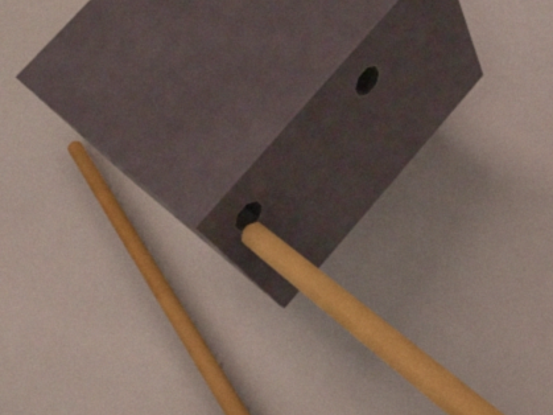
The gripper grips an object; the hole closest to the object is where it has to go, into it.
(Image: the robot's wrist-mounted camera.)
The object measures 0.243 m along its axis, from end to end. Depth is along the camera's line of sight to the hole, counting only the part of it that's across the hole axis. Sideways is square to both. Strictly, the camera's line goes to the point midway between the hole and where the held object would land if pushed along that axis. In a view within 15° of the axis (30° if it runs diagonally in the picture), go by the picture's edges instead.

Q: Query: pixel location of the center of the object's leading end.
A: (248, 230)

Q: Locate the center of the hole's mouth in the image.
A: (248, 216)

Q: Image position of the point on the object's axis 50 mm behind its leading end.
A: (464, 405)

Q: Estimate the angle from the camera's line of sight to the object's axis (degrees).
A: 58°

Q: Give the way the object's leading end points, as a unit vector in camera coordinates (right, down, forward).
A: [-0.72, -0.51, 0.47]

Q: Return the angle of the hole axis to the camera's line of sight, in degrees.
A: 56°

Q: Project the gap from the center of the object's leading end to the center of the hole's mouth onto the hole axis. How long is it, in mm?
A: 1 mm

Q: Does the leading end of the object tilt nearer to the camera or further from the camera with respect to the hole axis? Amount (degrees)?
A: nearer, 1°

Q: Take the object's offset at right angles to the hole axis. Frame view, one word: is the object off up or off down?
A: down

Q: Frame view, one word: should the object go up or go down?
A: up
